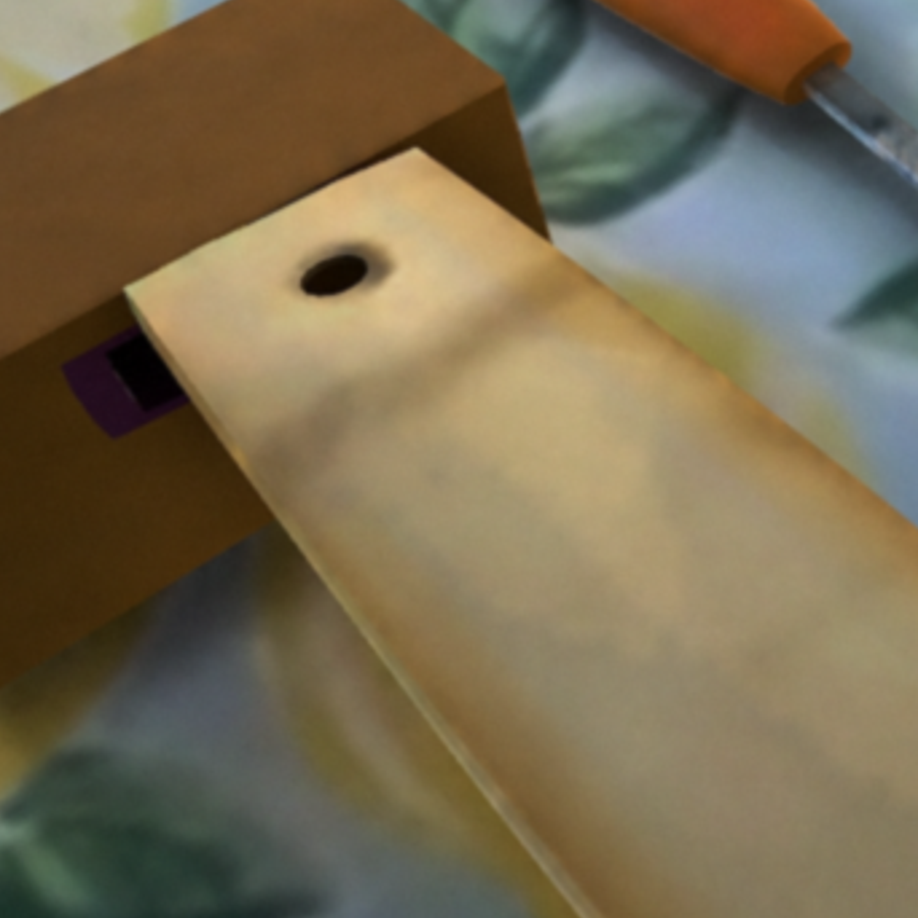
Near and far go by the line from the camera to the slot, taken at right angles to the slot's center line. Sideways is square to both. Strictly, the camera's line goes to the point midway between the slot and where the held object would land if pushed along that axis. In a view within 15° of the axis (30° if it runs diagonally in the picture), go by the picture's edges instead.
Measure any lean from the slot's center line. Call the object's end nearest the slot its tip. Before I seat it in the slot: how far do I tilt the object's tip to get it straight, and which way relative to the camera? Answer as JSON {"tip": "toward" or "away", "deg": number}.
{"tip": "toward", "deg": 4}

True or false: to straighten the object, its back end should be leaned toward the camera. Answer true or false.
false

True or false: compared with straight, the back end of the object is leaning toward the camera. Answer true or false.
true

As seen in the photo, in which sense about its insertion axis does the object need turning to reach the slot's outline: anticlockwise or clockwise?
anticlockwise

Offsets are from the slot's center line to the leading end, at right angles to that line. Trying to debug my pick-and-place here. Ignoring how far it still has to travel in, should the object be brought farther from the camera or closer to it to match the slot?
Farther
